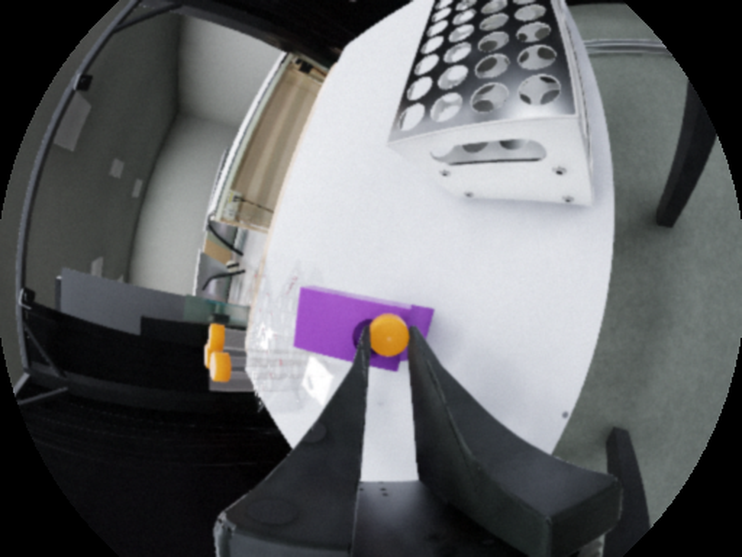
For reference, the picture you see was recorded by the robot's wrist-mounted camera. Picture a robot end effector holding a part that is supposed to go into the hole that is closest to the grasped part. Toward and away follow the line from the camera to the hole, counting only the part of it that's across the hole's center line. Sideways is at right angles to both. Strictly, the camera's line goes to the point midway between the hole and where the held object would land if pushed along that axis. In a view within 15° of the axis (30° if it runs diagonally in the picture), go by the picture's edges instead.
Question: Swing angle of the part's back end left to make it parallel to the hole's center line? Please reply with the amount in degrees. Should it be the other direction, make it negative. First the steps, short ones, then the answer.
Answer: Leading end at (388, 331)
10 mm back along its center line: (389, 338)
If it were straight, that would be at (386, 336)
The difference has a component of 3.3 px right
At about 1.94 px/mm, that's 3.3 / 1.94 = 1.7 mm
Its back end leans asin(1.7 / 10) = 10° that way, so its leading end points left
Answer: +10

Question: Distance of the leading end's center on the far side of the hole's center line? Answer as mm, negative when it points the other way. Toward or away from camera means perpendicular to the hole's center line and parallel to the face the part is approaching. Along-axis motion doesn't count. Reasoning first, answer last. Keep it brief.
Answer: Leading end at (388, 331), hole at (372, 338)
Gap along the axis ≈ 4.1 mm
Pushed straight in, it lands at (388, 330)
Its miss has a component of 14.7 px towards the camera
Scale that way ≈ 1.68 px/mm
Offset = 14.7 / 1.68 = 8.8 mm
Answer: -8.8

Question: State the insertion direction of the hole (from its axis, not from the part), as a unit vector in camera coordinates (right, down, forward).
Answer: [0.16, -0.04, 0.99]

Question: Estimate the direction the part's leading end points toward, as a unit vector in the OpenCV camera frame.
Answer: [0.01, -0.12, 0.99]
